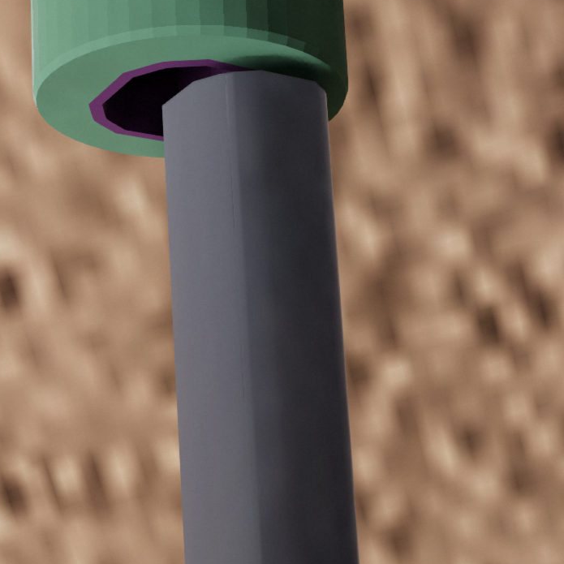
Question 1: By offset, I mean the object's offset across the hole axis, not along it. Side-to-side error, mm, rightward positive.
3.9 mm

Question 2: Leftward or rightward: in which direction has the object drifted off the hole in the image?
Rightward

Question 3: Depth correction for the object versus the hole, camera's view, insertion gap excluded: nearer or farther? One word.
farther
